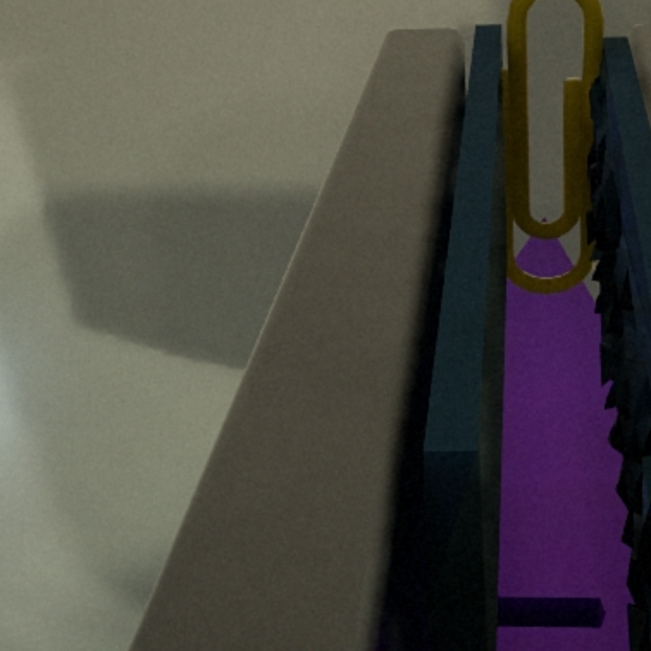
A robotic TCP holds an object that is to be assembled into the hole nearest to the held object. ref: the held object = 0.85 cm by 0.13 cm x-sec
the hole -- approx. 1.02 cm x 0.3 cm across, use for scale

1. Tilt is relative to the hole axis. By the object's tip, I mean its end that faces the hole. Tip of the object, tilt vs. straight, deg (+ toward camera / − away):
-3°

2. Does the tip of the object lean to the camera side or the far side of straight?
It leans to the far side, by 3°.

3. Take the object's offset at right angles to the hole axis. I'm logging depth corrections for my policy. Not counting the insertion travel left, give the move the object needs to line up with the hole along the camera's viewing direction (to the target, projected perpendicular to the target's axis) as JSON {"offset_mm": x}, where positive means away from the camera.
{"offset_mm": -16.9}

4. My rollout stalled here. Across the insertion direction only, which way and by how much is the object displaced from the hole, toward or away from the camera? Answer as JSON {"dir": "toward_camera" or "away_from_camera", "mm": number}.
{"dir": "away_from_camera", "mm": 16.9}
